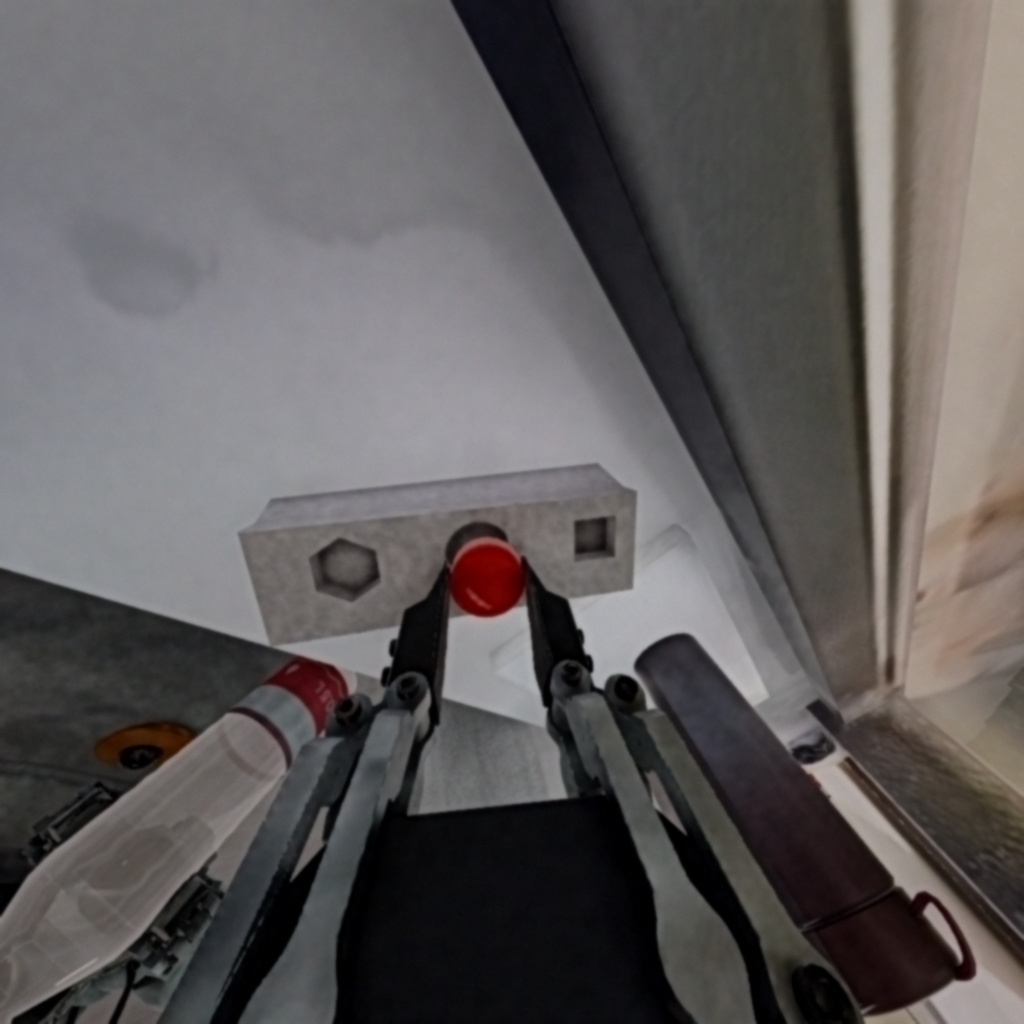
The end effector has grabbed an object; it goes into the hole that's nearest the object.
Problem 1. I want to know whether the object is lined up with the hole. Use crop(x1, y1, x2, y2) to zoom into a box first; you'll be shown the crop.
crop(410, 480, 550, 620)
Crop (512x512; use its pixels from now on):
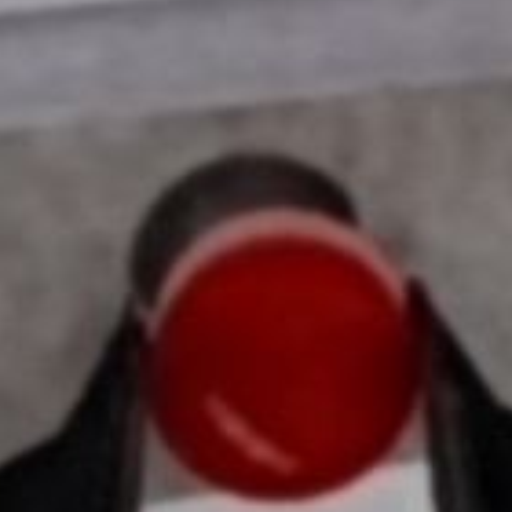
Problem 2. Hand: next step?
Swing the object's tail end 5 degrees right, pivoting on its leading end. Shift the object 1.7 mm left and 3.0 mm towards the camera. Then guide it straight in.
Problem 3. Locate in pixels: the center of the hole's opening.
[251, 269]
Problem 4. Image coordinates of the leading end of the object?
[281, 325]
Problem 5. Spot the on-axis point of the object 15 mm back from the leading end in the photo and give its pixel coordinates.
[284, 380]
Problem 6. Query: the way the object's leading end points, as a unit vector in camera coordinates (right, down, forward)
[-0.10, -0.24, 0.97]
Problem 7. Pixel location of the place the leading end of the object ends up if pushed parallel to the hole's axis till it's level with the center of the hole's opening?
[269, 285]
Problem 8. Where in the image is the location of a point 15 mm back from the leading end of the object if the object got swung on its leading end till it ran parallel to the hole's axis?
[297, 379]
